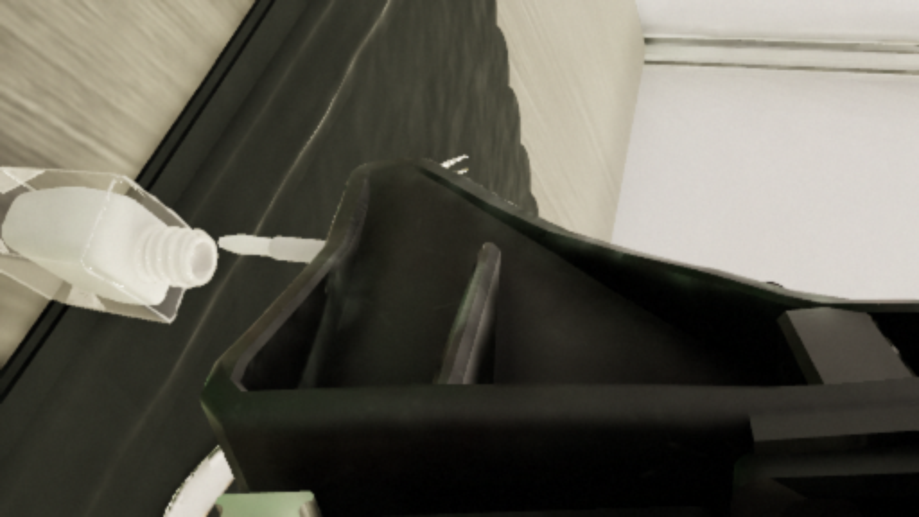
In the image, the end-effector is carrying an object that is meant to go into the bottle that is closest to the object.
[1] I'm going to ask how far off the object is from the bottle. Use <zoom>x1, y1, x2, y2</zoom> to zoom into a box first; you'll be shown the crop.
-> <zoom>120, 130, 330, 340</zoom>
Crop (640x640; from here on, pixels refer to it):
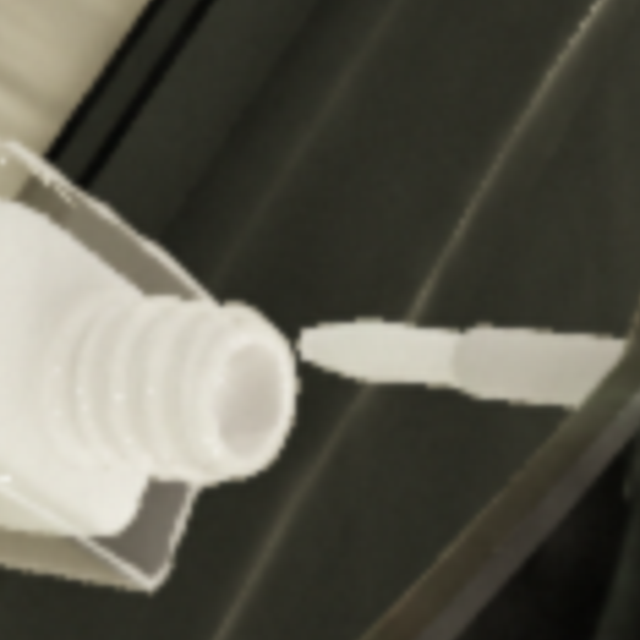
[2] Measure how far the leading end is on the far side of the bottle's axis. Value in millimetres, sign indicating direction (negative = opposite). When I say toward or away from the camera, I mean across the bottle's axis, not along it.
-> -2.0
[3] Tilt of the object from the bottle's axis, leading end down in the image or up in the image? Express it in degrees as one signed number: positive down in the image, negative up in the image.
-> 1
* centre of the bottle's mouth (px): [251, 398]
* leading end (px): [309, 344]
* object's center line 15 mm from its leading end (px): [516, 365]
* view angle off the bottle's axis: 55°
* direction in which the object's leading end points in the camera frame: [-0.93, -0.09, 0.35]
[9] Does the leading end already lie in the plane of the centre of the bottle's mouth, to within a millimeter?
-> no
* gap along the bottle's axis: 5.2 mm
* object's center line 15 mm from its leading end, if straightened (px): [516, 369]
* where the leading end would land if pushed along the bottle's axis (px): [241, 336]
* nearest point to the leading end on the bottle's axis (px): [320, 407]
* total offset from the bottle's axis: 4.3 mm
